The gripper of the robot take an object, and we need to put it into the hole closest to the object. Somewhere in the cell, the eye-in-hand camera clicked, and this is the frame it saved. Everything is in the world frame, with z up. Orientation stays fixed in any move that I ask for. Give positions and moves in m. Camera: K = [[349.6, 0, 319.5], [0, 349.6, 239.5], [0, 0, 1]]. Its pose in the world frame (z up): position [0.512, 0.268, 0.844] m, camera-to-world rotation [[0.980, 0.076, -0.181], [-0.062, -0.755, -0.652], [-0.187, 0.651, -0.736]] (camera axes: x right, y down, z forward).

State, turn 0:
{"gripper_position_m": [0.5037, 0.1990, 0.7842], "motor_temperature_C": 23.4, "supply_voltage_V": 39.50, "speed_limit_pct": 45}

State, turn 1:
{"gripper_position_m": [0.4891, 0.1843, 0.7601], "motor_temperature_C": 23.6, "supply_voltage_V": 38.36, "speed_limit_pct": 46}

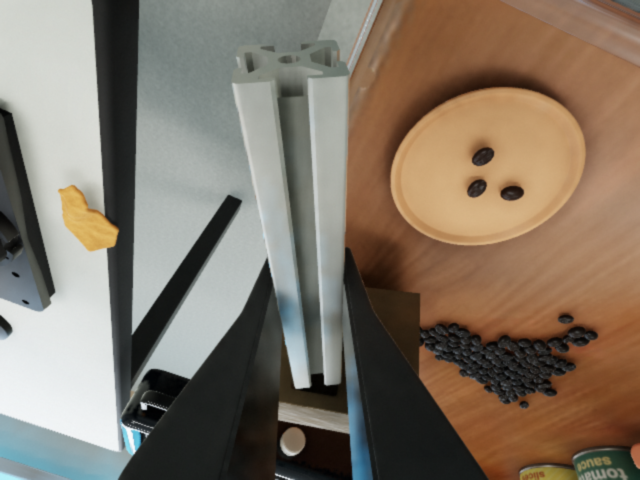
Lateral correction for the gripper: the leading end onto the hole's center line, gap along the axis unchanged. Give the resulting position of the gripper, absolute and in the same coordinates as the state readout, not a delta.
[0.4890, 0.1843, 0.7600]
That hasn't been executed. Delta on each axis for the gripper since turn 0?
[-0.0146, -0.0147, -0.0241]
